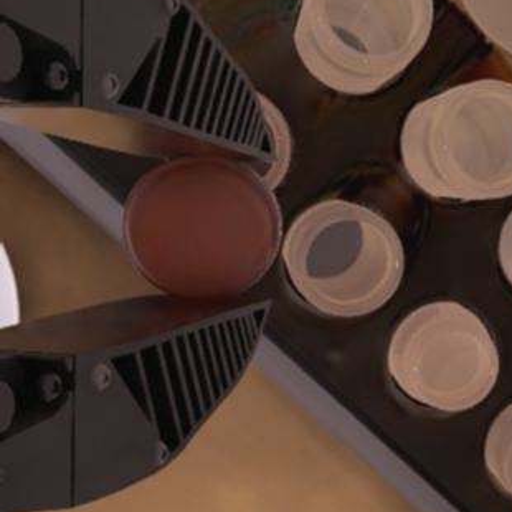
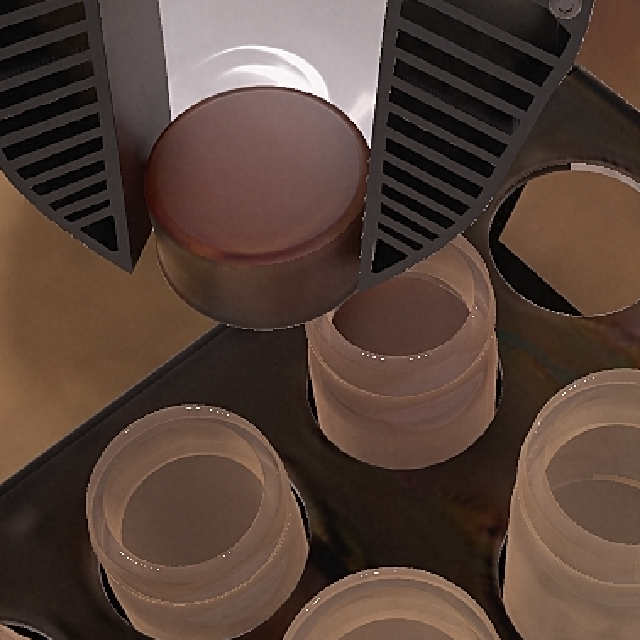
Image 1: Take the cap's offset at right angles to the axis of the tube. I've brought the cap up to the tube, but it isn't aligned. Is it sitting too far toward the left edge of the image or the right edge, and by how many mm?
The left edge, 4 mm

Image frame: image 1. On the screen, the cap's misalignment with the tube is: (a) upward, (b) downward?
(b) downward

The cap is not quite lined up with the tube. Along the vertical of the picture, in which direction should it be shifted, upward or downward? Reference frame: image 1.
Upward
